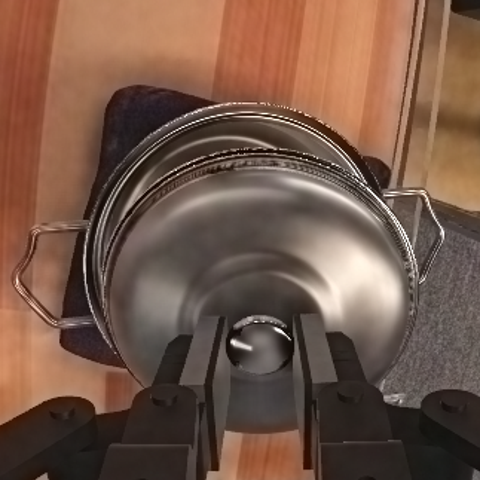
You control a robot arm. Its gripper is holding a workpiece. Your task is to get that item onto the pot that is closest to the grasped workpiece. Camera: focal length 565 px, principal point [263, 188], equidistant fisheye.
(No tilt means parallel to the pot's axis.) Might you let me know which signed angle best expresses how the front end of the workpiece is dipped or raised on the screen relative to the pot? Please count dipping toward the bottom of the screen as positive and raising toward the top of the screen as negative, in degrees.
-5°
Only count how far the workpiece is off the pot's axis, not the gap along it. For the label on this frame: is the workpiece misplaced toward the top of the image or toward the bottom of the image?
Bottom
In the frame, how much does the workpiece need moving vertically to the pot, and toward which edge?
7 mm, toward the top edge
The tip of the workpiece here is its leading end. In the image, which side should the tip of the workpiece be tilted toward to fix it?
Left
